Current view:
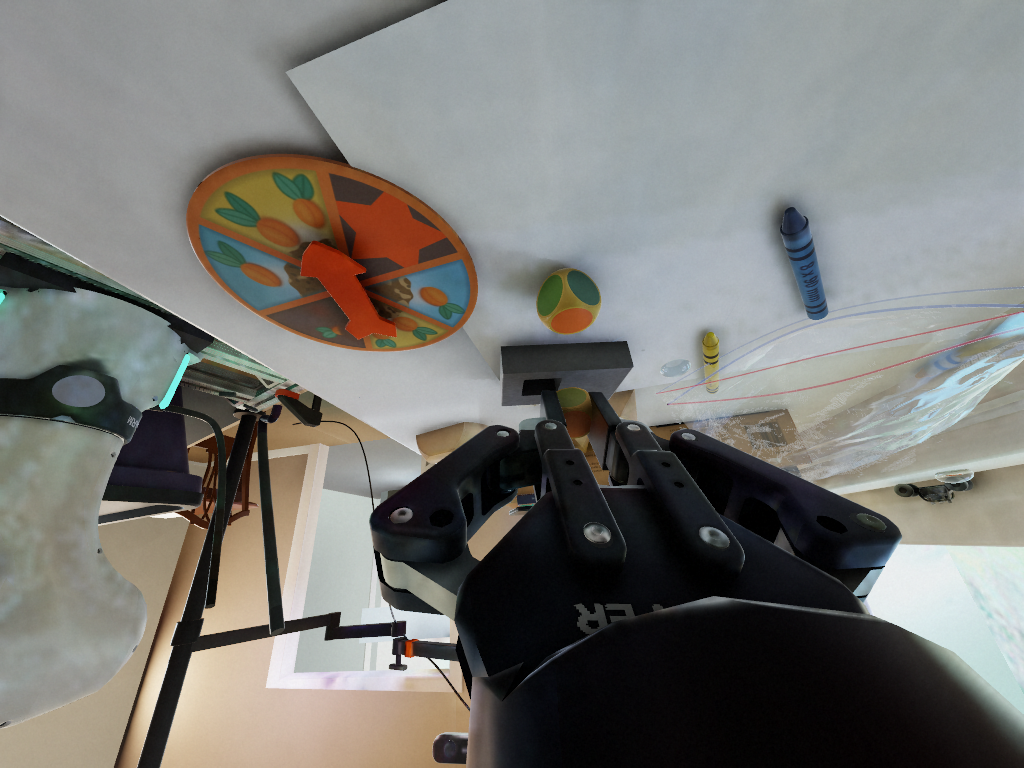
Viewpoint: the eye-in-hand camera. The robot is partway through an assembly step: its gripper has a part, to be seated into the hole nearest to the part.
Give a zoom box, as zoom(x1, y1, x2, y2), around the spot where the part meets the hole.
zoom(490, 310, 640, 460)
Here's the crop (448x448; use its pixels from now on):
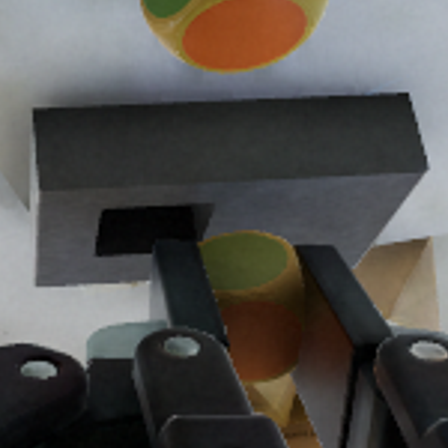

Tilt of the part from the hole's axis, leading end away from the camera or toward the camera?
Away

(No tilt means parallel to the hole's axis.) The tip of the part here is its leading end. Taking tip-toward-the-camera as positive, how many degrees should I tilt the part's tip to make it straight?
33 degrees

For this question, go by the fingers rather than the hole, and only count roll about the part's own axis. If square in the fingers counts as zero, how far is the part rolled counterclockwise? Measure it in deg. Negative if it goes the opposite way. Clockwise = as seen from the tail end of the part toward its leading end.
13

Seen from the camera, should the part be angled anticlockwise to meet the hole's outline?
No

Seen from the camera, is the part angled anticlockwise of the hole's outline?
Yes

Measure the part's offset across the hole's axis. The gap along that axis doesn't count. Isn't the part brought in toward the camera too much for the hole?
Yes

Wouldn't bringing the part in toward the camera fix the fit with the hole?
No

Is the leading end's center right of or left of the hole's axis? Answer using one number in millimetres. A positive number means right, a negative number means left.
13.9
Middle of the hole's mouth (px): x=152, y=231
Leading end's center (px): x=235, y=274
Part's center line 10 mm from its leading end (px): x=244, y=308
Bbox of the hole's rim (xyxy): [93, 202, 216, 256]
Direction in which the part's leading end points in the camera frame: [0.00, -0.52, 0.86]
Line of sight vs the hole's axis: 65°
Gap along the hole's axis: 13.5 mm
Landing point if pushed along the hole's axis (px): x=224, y=207
